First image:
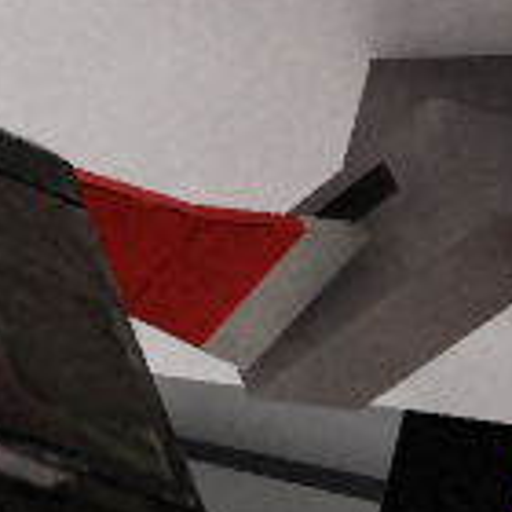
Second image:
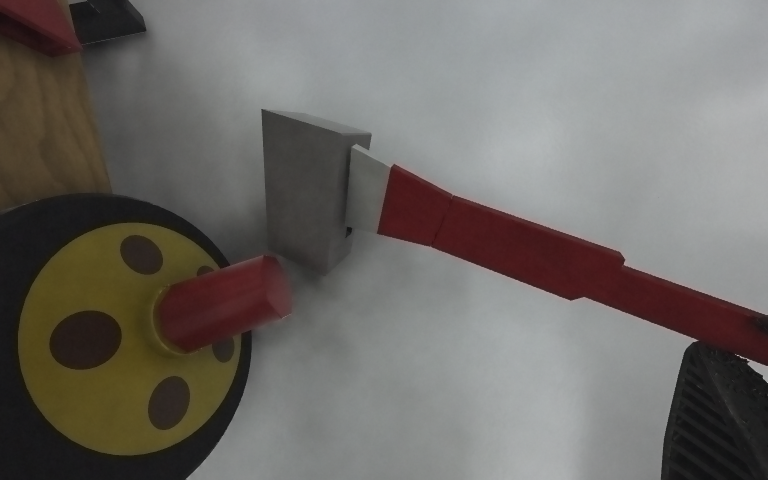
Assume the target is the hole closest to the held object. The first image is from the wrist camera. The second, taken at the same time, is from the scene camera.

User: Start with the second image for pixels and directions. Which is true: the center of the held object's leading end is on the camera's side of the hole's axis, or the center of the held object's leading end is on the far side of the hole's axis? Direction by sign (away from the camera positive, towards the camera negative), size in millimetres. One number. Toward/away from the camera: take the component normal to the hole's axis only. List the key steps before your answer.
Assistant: The second image: leading end at (349, 189), hole at (354, 200)
The first image: leading end at (302, 298), hole at (315, 232)
Let g be the gap along the axis, d the offset away from the second image's camera, and s the offset downward in the second image
s ≈ -2.9 mm
In the second image it looks -2.5 mm out along the axis: 0.92 g + 0.39 d + 0.01 s = -2.5
In the first image it looks 9.3 mm across the axis (down is positive): -0.95 d - 0.31 s = 9.3
Solving: g = 1.1 mm, d = -8.8 mm
=> -8.8
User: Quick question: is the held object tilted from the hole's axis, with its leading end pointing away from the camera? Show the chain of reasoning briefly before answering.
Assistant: If it were straight, the held object would be seen about 65° from end-on
It's seen about 69° from end-on
Its rear end leans 69 - 65 = 4° away from the camera, so its leading end points towards the camera
=> no
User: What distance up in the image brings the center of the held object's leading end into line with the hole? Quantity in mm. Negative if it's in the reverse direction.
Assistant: -2.9
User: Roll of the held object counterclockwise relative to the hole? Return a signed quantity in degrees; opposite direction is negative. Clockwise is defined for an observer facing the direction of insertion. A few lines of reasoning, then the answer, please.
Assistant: Across its leading end, its midline runs from (346, 224) to (353, 144)
Matched to the hole, that would run from (342, 227) to (357, 143)
So it's rolled about 11° counterclockwise
=> +11
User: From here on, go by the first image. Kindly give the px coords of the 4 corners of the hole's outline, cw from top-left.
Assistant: (238, 273), (383, 159), (398, 188), (251, 301)
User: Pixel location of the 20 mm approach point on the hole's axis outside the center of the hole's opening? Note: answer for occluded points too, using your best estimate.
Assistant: (223, 213)
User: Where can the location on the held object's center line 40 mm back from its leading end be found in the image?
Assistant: (104, 243)
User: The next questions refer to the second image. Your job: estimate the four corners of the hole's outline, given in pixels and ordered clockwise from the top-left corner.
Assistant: (357, 158), (364, 157), (351, 233), (345, 238)
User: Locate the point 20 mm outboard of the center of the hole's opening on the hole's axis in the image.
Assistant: (406, 220)
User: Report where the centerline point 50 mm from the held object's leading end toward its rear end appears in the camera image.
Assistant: (509, 247)
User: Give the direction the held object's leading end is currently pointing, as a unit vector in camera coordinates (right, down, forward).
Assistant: [-0.92, -0.36, 0.15]
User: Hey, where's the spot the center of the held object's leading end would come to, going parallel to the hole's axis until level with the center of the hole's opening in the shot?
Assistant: (346, 188)
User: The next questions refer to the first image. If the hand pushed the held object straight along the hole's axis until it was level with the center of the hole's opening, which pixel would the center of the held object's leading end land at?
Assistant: (306, 299)
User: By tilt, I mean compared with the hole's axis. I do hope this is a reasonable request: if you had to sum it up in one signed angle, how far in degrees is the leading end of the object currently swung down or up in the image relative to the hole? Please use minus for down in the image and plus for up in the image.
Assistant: -4°
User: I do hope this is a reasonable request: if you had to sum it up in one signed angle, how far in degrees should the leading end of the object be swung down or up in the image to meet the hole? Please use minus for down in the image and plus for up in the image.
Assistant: +4°
